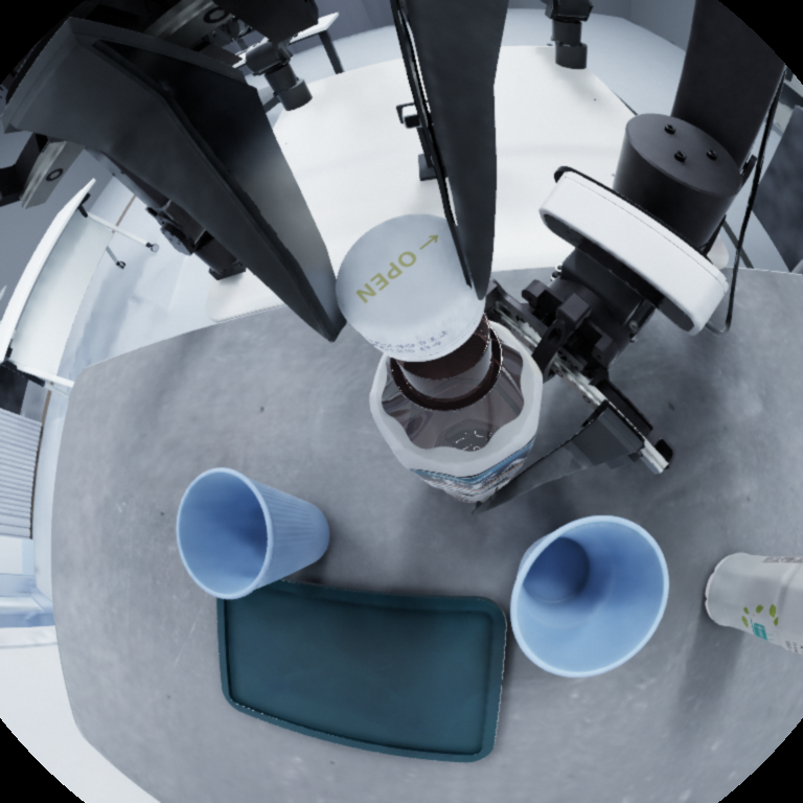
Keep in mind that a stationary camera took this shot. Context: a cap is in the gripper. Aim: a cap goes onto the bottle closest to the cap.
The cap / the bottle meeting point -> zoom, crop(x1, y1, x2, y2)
crop(330, 200, 570, 440)
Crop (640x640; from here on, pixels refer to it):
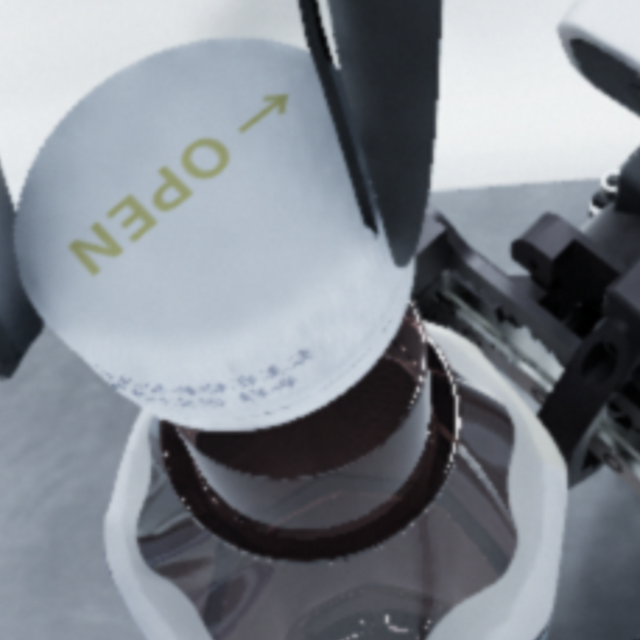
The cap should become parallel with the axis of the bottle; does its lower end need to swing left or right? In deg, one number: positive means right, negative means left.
-7
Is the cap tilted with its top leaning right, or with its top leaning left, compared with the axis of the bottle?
Left
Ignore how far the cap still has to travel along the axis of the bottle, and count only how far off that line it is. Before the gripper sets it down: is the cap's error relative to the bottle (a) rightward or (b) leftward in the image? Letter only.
b
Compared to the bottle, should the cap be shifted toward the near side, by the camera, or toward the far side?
Toward the near side, 6 mm.
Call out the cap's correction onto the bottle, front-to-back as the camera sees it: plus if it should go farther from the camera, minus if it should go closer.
-6 mm
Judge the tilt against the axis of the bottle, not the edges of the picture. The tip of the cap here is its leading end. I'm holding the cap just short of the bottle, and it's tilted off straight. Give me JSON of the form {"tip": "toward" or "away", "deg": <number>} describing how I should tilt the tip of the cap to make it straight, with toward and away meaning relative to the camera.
{"tip": "toward", "deg": 4}
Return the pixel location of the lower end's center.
(243, 271)
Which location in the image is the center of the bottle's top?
(290, 351)
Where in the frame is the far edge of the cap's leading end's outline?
(202, 147)
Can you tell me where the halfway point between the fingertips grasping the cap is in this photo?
(221, 278)
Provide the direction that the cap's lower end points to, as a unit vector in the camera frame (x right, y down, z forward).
[0.32, 0.21, 0.92]
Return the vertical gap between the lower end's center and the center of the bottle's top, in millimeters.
5 mm
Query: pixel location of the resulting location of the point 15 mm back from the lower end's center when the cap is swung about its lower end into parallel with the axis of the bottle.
(205, 161)
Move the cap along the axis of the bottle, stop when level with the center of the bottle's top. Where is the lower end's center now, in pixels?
(254, 304)
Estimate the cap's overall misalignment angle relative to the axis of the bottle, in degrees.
8 degrees
